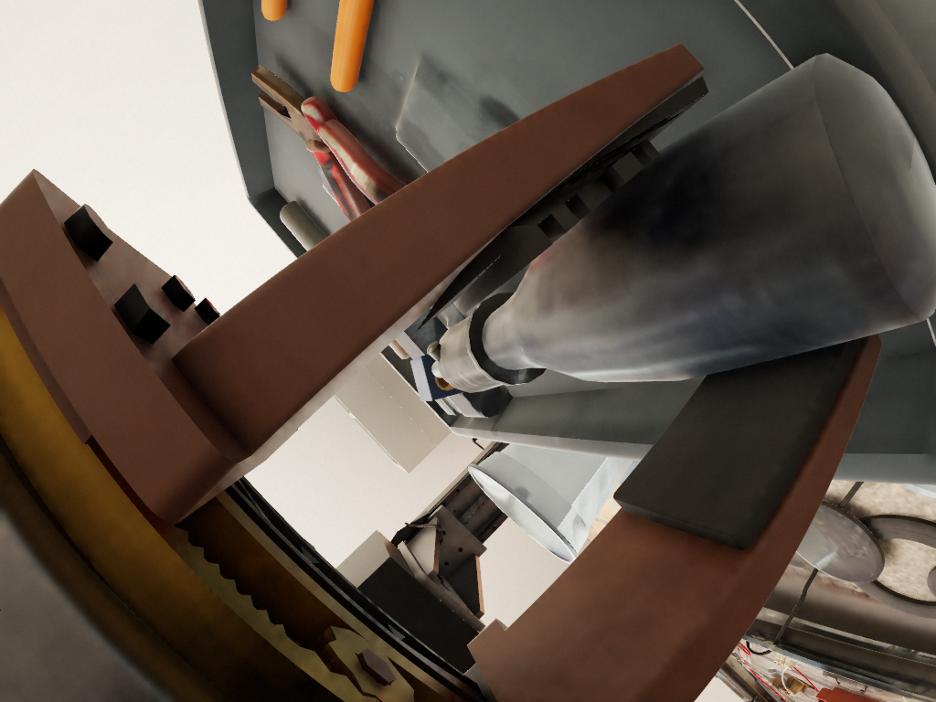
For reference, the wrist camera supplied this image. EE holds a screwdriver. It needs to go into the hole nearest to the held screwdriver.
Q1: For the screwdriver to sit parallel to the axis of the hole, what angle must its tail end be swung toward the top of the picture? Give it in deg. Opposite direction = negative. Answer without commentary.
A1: -1
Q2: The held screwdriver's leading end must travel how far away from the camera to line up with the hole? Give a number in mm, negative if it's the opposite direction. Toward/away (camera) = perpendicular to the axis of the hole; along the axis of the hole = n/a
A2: 3.2
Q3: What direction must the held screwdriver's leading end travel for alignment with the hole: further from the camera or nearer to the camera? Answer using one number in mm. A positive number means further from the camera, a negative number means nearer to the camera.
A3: 3.2
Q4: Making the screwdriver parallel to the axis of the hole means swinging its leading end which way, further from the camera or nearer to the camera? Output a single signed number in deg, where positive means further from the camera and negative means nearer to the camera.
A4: 0
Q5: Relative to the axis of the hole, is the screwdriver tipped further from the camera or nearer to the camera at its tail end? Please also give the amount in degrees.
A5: 0°
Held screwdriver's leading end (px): (440, 369)
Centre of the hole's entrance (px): (446, 377)
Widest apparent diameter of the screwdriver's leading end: 18 px
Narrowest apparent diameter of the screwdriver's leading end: 17 px
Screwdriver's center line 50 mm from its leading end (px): (478, 354)
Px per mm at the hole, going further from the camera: 2.2
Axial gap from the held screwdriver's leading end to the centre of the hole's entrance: 4.3 mm
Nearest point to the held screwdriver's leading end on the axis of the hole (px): (449, 377)
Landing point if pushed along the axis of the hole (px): (437, 369)
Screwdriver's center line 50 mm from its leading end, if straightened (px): (478, 358)
